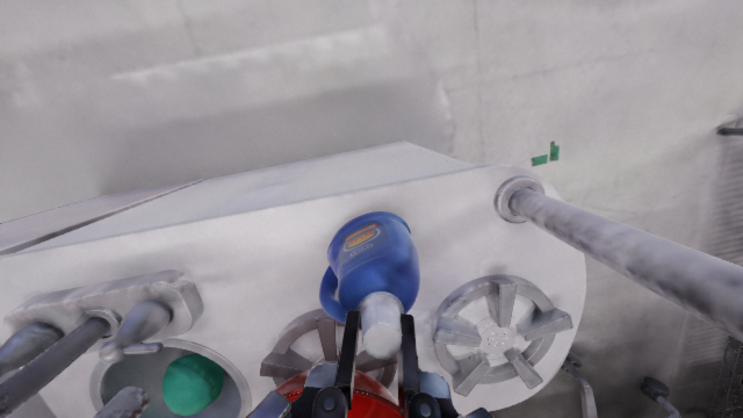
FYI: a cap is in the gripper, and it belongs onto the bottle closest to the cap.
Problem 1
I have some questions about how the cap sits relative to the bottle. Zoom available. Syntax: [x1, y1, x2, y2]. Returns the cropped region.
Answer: [320, 240, 440, 360]
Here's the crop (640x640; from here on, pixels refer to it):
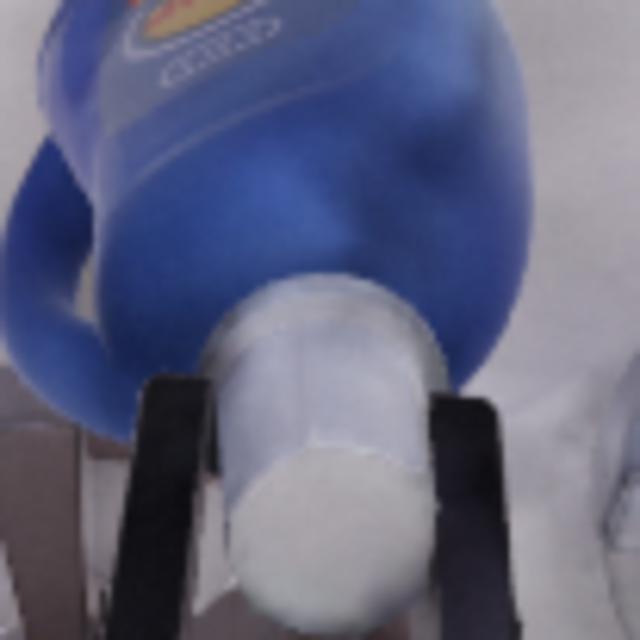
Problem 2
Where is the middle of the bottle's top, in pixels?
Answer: [320, 367]
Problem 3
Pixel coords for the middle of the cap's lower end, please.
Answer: [320, 387]
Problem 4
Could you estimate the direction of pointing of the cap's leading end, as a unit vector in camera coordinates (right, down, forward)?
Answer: [-0.02, -0.19, 0.98]
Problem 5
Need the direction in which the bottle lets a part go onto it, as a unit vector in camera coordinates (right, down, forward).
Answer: [-0.06, -0.30, 0.95]
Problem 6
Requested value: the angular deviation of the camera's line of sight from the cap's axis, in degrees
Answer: 32°
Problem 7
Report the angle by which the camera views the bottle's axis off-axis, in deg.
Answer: 38°
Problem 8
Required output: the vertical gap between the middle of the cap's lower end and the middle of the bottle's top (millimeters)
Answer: 2.8 mm
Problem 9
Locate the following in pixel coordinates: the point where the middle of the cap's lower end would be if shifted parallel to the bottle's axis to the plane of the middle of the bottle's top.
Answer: [318, 370]
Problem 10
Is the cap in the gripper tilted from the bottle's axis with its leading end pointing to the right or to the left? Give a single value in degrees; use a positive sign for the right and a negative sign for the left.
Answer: 1
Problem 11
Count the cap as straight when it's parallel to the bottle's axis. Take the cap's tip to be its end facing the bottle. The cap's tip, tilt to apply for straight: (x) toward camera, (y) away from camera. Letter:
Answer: x
